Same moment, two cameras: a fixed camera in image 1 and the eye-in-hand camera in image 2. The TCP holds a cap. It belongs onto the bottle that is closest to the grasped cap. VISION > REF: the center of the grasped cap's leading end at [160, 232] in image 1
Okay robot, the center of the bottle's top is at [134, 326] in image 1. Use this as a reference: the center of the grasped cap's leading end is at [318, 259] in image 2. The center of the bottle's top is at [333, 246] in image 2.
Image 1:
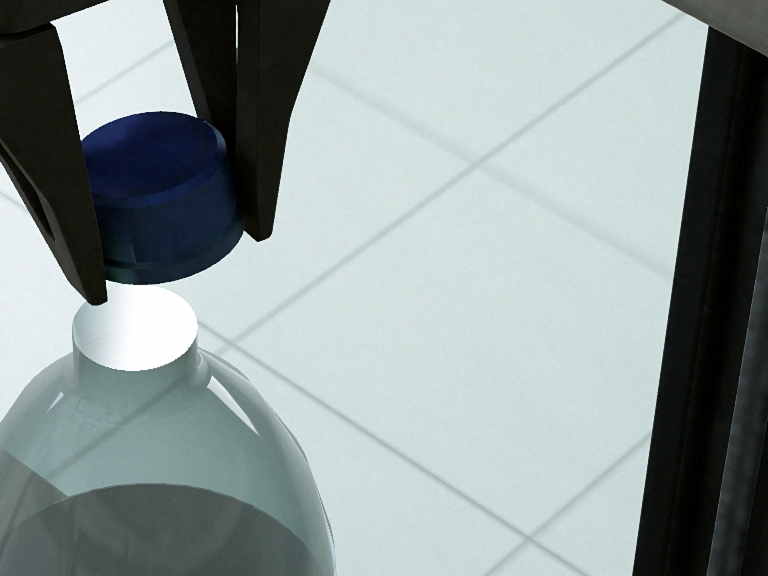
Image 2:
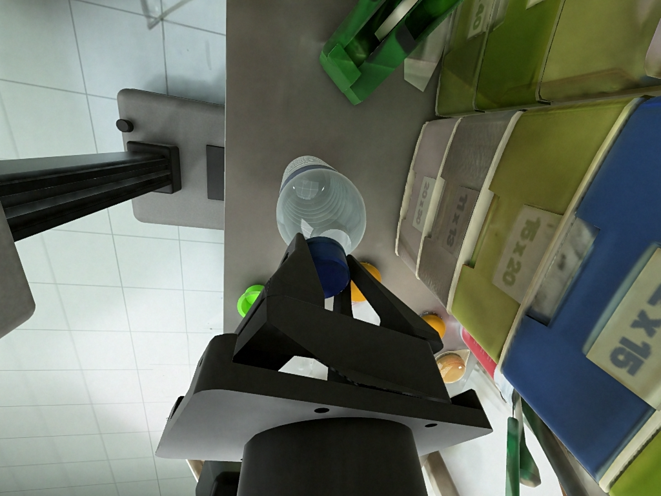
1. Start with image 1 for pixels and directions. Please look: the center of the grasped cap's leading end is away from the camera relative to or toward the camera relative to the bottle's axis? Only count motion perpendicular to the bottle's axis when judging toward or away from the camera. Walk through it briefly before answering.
Image 1: leading end at [160, 232], bottle at [134, 326]
Image 2: leading end at [318, 259], bottle at [333, 246]
Let g be the gap along the axis, d the offset away from image 1's camera, and s the offset to the right in image 1
s ≈ 6.0 mm
In image 1 it looks 19.2 mm out along the axis: 0.73 g + 0.69 d = 19.2
In image 2 it looks -11.8 mm across the axis (right is positive): -0.95 d - 0.3 s = -11.8
Solving: g = 16.4 mm, d = 10.5 mm
Answer: Away

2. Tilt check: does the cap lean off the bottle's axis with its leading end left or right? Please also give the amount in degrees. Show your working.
Leading end at [160, 232]
20 mm back along its center line: [143, 153]
If it were straight, that would be at [158, 158]
The difference has a component of 15.3 px left
At about 4.97 px/mm, that's 15.3 / 4.97 = 3.1 mm
Its rear end leans asin(3.1 / 20) = 9° that way, so its leading end points right
Answer: Right, 9°

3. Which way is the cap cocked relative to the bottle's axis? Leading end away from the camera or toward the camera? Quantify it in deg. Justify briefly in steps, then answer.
If it were straight, the cap would be seen about 48° from end-on
It's seen about 55° from end-on
Its rear end leans 55 - 48 = 7° away from the camera, so its leading end points toward the camera
Answer: Toward, 7°

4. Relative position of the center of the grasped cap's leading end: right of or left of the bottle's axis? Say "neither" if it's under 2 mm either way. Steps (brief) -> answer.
Leading end at [160, 232], bottle at [134, 326]
Gap along the axis ≈ 16.6 mm
Pushed straight on, it lands at [162, 291]
Its miss has a component of 28.6 px right
Scale that way ≈ 4.8 px/mm
Offset = 28.6 / 4.8 = 6.0 mm
Answer: Right
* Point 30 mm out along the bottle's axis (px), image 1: [130, 218]
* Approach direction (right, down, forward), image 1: [-0.03, 0.73, 0.68]
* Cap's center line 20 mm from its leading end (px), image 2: [322, 280]
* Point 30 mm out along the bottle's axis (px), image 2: [340, 266]
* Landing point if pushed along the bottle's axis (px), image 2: [316, 249]
